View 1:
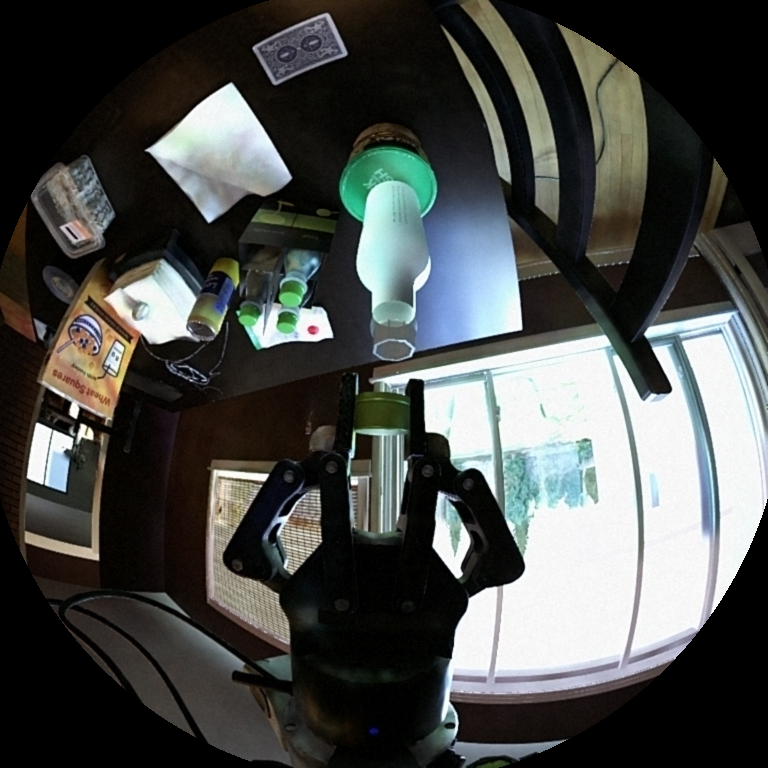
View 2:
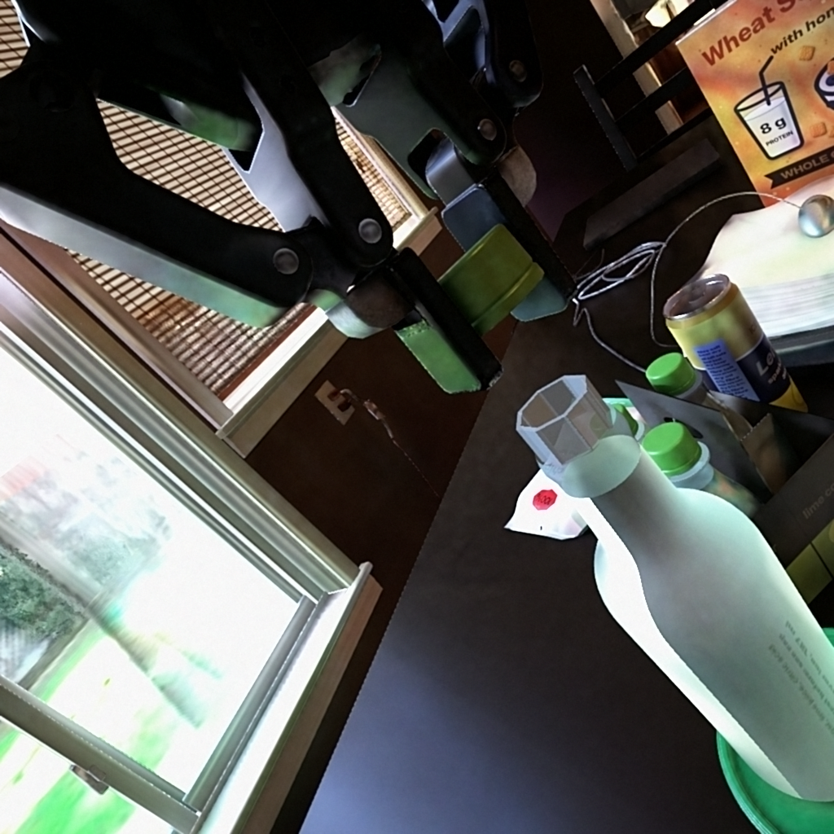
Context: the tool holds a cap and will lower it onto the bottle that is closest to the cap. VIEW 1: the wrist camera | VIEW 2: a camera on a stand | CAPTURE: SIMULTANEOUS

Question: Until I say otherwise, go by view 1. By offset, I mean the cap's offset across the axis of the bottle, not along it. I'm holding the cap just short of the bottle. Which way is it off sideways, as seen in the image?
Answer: Left.
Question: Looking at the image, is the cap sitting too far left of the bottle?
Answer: Yes
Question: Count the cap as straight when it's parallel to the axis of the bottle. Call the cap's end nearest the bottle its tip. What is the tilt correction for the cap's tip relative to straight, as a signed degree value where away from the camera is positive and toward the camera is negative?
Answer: +8°
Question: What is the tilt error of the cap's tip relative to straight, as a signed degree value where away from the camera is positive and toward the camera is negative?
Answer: -8°
